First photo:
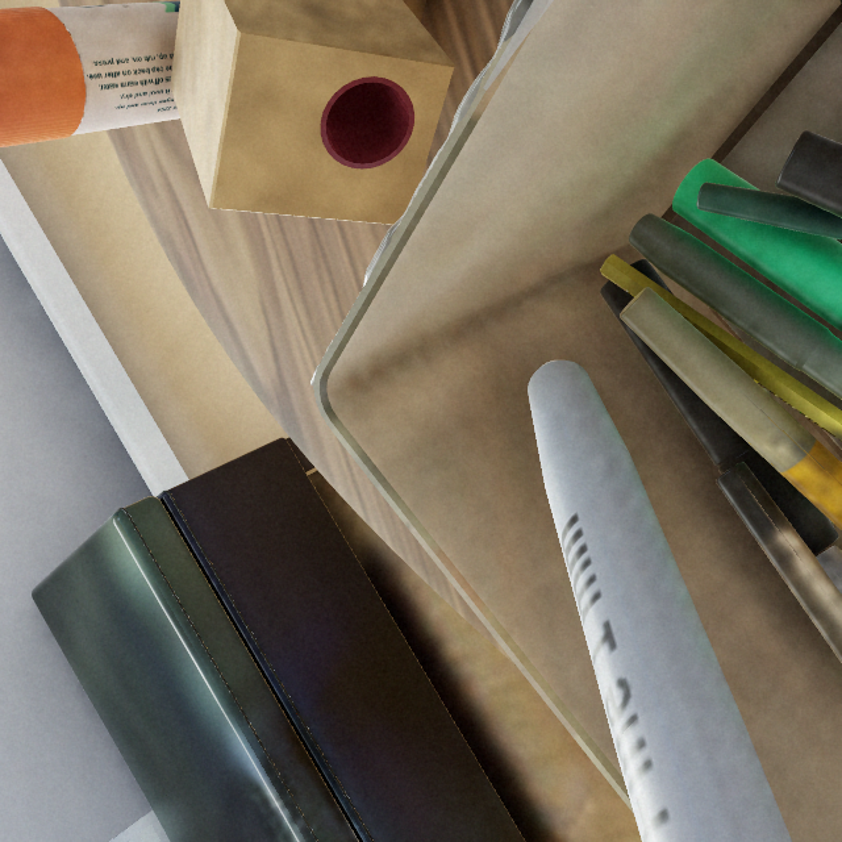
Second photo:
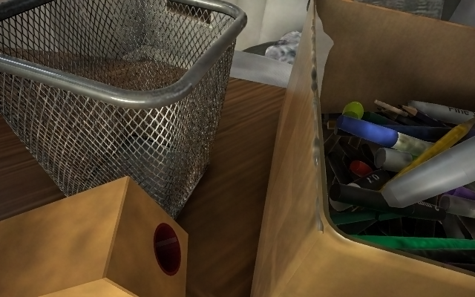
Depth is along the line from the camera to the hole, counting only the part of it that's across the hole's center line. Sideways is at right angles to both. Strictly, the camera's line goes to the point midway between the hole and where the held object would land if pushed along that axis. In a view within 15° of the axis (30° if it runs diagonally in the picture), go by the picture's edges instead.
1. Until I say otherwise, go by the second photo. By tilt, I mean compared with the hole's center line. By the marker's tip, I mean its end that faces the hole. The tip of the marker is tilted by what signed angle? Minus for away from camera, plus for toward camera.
-10°

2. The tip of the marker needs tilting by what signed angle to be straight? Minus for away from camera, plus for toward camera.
+10°

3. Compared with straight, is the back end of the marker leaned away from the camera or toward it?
Toward the camera

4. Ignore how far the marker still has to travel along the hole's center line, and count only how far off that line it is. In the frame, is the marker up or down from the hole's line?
It's down from the line in the frame.

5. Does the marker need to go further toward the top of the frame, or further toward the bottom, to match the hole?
Further toward the top

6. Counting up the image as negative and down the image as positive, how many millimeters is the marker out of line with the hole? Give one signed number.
+4 mm

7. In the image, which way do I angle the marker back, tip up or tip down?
Tip up

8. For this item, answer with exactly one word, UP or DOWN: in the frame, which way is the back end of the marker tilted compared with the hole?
UP

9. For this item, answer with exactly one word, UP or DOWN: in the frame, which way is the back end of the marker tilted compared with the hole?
UP

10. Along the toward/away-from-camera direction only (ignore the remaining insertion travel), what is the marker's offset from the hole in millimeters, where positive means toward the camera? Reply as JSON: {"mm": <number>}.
{"mm": -5}

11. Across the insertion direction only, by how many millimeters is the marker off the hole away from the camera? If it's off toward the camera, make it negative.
+5 mm

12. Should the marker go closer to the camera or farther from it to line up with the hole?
Closer
